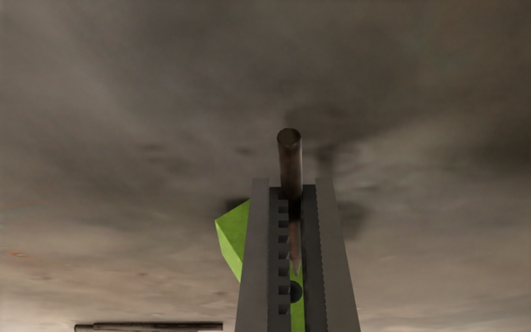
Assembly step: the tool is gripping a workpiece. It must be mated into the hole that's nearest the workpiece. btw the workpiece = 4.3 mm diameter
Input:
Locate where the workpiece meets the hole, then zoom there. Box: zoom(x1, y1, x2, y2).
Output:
zoom(250, 220, 360, 330)
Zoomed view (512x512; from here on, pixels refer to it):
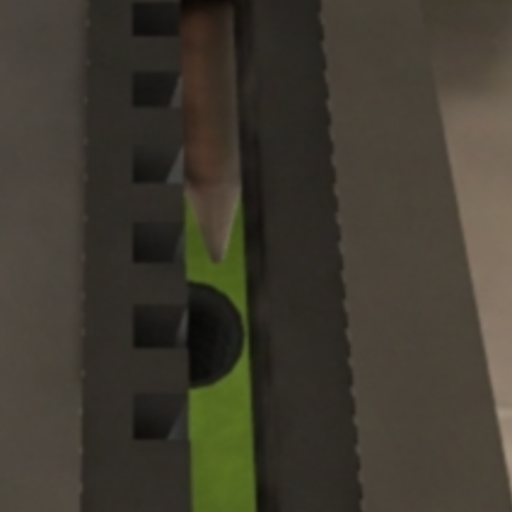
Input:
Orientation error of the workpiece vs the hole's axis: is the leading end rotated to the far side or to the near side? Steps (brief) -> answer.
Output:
Leading end at [216, 257]
30 mm back along its center line: [204, 27]
If it were straight, that would be at [245, 82]
The difference has a component of 49.1 px to the far side
At about 19.0 px/mm, that's 49.1 / 19.0 = 2.6 mm
Its rear end leans asin(2.6 / 30) = 5° that way, so its leading end points to the near side
Answer: near side
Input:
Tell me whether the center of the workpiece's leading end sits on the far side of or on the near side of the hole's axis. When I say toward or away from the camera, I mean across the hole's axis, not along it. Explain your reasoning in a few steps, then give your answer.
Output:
Leading end at [216, 257], hole at [190, 334]
Gap along the axis ≈ 3.9 mm
Pushed straight in, it lands at [213, 276]
Its miss has a component of 61.4 px to the far side
Scale that way ≈ 16.28 px/mm
Offset = 61.4 / 16.28 = 3.8 mm
Answer: far side
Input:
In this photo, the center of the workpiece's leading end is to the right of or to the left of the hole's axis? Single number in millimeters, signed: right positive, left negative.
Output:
0.8
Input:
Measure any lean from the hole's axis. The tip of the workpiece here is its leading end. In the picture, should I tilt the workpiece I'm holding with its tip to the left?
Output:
Yes
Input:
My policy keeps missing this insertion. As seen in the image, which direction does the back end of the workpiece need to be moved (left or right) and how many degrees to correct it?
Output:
Right, 5 degrees
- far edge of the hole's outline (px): [197, 288]
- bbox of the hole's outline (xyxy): [144, 288, 237, 380]
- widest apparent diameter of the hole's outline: 96 px
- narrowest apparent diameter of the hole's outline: 91 px
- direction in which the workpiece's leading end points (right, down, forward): [0.07, 0.54, 0.84]
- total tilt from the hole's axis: 7°
